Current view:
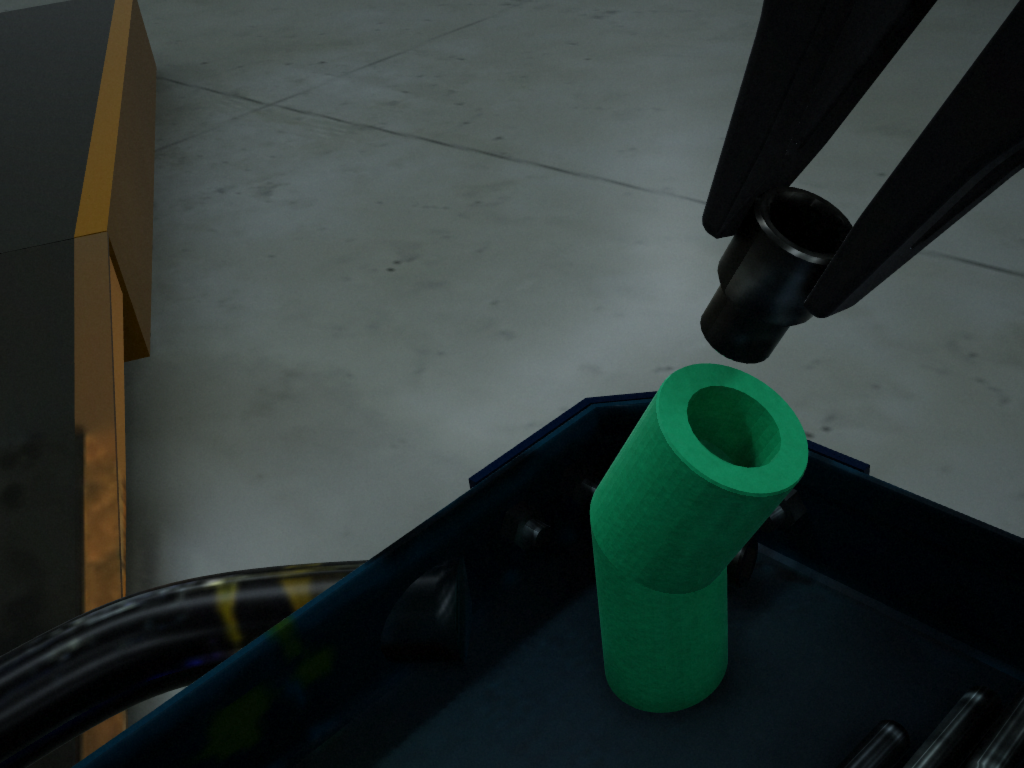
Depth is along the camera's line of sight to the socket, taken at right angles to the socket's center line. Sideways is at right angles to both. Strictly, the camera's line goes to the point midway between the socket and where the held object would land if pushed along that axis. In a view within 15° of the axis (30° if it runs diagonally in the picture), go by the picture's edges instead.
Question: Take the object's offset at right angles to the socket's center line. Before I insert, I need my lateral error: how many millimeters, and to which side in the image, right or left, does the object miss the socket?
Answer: 8.4 mm, left
